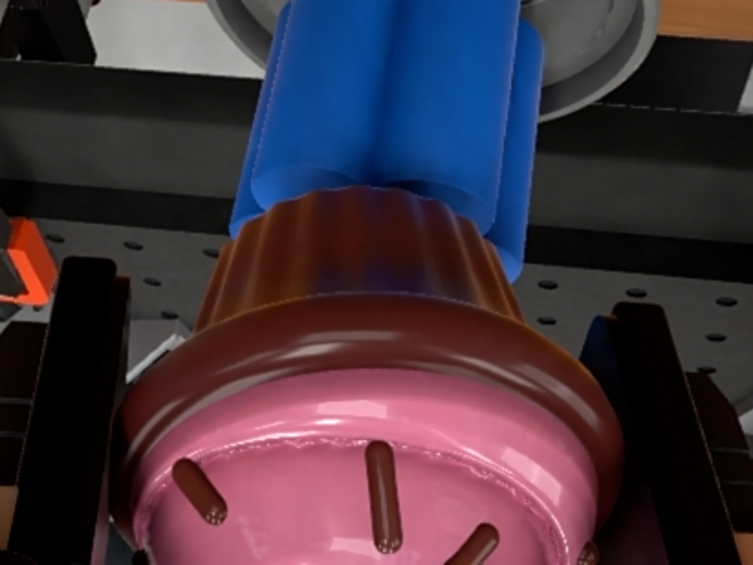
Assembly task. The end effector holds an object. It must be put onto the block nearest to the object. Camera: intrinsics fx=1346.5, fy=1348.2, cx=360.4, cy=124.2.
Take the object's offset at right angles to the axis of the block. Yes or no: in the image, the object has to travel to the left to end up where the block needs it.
No
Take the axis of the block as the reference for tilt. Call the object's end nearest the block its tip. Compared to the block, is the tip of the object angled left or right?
Left.
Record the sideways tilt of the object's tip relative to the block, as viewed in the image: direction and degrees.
Left, 9°
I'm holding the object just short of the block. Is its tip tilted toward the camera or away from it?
Away from the camera.
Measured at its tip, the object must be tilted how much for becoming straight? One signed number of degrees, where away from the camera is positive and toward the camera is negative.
-17°
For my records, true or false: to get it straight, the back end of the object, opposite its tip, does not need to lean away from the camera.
False
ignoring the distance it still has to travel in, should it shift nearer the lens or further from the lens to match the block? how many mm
further from the lens, 11.8 mm
